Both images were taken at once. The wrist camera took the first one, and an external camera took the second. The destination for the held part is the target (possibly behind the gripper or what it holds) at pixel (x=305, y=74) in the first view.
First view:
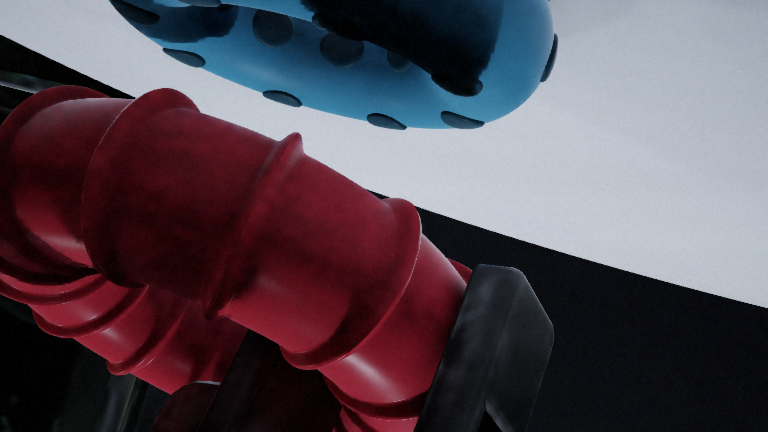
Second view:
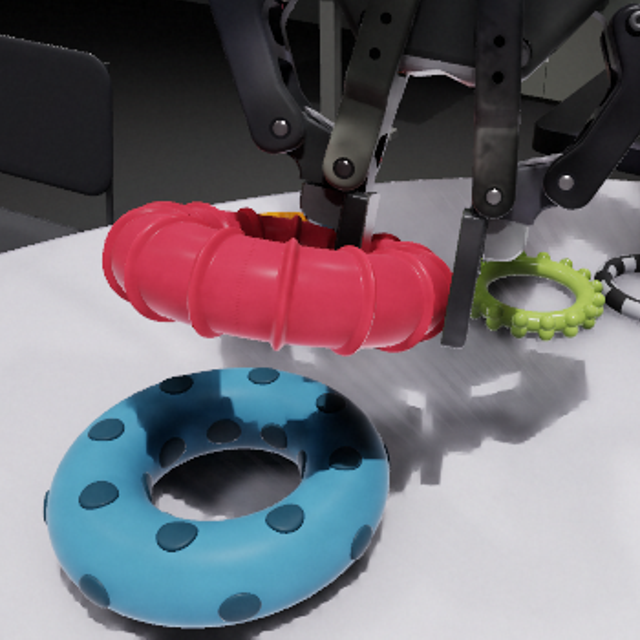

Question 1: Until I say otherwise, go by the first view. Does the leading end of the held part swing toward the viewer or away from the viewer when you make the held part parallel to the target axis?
Toward
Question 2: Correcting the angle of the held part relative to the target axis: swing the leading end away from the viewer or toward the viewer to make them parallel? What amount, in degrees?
Toward, 20°
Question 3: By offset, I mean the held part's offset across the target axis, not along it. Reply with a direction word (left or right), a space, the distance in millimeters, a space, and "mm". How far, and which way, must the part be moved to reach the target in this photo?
left 1.0 mm
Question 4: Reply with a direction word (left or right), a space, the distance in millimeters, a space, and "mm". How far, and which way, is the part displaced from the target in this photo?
right 1.0 mm
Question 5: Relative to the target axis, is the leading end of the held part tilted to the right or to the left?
Right
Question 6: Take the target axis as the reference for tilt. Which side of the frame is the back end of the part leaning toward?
Left
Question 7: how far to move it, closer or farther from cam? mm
farther, 19.7 mm
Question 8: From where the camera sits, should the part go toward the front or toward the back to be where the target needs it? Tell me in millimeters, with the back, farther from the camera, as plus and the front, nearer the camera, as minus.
+19.7 mm
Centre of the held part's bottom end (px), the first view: (266,233)
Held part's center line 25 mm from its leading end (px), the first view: (203,355)
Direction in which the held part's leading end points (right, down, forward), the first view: [0.36, -0.82, 0.45]
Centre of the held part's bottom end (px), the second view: (281,320)
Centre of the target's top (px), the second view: (225,442)
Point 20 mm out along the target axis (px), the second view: (221,387)
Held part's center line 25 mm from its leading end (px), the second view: (295,236)
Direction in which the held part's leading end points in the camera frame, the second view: [-0.19, 0.98, 0.11]
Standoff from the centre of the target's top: 35.3 mm
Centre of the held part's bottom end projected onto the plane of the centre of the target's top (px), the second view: (284,416)
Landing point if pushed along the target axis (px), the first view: (317,51)
